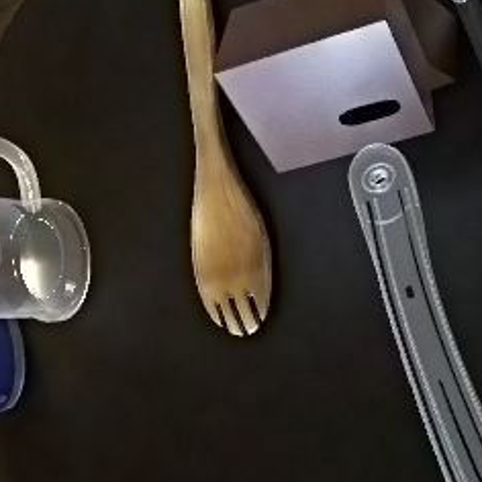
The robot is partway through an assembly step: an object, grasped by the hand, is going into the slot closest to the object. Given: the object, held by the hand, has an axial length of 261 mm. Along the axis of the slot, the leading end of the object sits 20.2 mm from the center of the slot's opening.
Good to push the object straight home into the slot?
Not yet. Tilt the object's back end 13.0° to the left and 6.3° nearer to the camera, pivoting on its leading end. Then guide it straight in.
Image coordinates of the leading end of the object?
(370, 147)
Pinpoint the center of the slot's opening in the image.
(369, 112)
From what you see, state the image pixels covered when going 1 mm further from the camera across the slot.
1.9
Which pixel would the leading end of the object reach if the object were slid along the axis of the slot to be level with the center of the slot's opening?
(370, 112)
